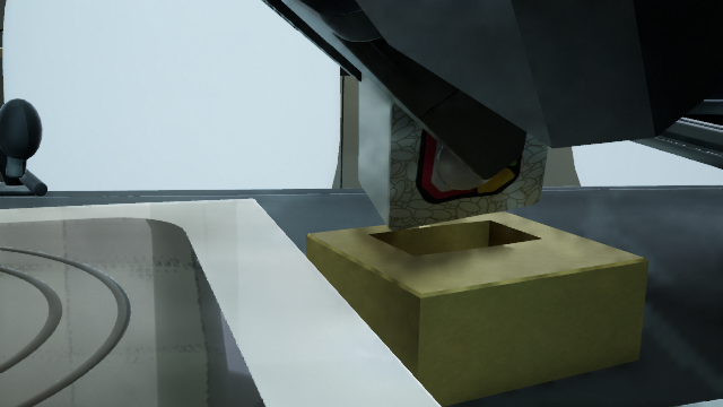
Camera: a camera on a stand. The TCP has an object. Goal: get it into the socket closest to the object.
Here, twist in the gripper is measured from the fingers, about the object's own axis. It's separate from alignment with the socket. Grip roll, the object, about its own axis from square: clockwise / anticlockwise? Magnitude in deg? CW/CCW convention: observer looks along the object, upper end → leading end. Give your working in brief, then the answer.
Across its leading end, its midline runs from (372, 208) to (519, 181)
Square in the fingers, that would run from (379, 216) to (511, 174)
So it's rolled about 11° clockwise
Answer: 11° clockwise

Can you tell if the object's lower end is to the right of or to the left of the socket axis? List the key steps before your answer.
Leading end at (447, 194), socket at (455, 236)
Gap along the axis ≈ 12.4 mm
Pushed straight in, it lands at (445, 247)
Its miss has a component of 9.5 px to the left
Scale that way ≈ 4.28 px/mm
Offset = 9.5 / 4.28 = 2.2 mm
Answer: left

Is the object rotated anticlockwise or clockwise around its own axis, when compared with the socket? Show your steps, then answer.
Across its leading end, its midline runs from (372, 208) to (519, 181)
Matched to the socket, that would run from (378, 215) to (512, 175)
So it's rolled about 10° clockwise
Answer: clockwise

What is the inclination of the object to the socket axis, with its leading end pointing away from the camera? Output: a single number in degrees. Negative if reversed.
20

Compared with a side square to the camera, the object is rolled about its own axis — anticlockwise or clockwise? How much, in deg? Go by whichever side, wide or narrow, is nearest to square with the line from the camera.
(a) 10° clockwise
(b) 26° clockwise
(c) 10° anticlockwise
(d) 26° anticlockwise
d

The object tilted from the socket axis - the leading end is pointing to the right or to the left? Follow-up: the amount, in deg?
1° left

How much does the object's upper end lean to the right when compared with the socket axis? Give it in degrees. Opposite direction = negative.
1

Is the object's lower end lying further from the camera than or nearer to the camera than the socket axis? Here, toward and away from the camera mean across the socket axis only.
nearer

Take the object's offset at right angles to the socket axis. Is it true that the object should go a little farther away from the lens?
Yes
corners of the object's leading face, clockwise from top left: (358, 185), (500, 161), (540, 204), (388, 233)
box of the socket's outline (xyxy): [366, 219, 544, 256]
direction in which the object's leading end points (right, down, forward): [0.00, 0.84, 0.54]
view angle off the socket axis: 76°
